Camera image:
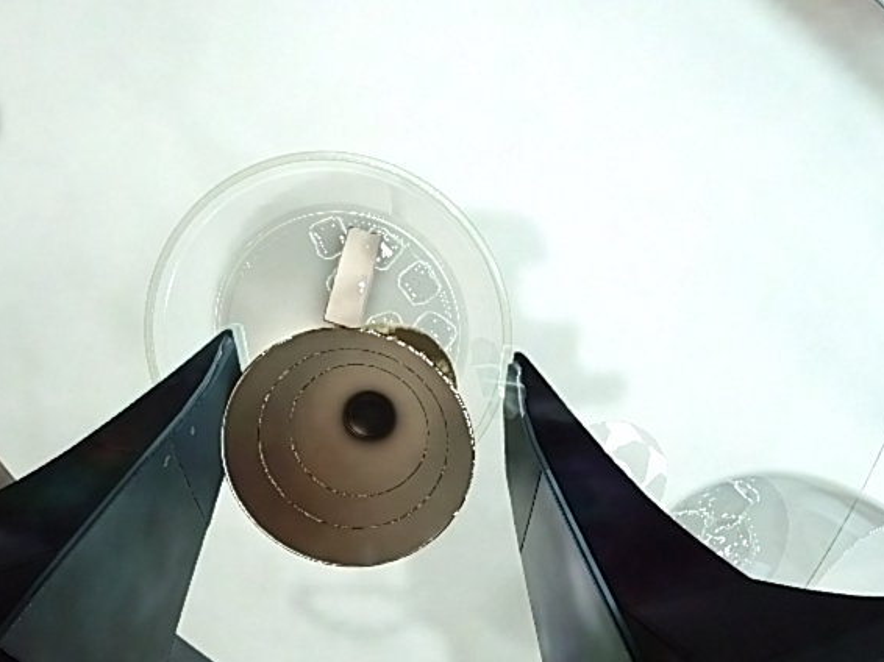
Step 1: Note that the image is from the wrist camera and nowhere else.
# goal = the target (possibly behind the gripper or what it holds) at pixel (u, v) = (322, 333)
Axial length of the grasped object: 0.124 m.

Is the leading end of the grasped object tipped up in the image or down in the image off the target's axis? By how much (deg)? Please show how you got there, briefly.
Leading end at (387, 389)
50 mm back along its center line: (377, 404)
If it were straight, that would be at (388, 408)
The difference has a component of 3.8 px up in the image
At about 3.27 px/mm, that's 3.8 / 3.27 = 1.2 mm
Its tail end leans asin(1.2 / 50) = 1° that way, so its leading end points down in the image
Answer: down, 1 deg

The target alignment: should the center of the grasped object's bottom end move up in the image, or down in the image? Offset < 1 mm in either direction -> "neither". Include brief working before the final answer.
Leading end at (387, 389), target at (322, 333)
Gap along the axis ≈ 10.8 mm
Pushed straight in, it lands at (387, 386)
Its miss has a component of 50.7 px down in the image
Scale that way ≈ 2.47 px/mm
Offset = 50.7 / 2.47 = 20.5 mm
Answer: up

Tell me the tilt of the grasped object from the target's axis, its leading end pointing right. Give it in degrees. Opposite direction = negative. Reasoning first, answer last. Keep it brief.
Leading end at (387, 389)
50 mm back along its center line: (377, 404)
If it were straight, that would be at (388, 408)
The difference has a component of 11.6 px left
At about 3.44 px/mm, that's 11.6 / 3.44 = 3.4 mm
Its tail end leans asin(3.4 / 50) = 4° that way, so its leading end points right
Answer: 4
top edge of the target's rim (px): (329, 159)
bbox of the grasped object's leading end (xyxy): [318, 322, 457, 455]
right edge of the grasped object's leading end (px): (457, 389)
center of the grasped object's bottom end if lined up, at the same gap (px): (319, 334)
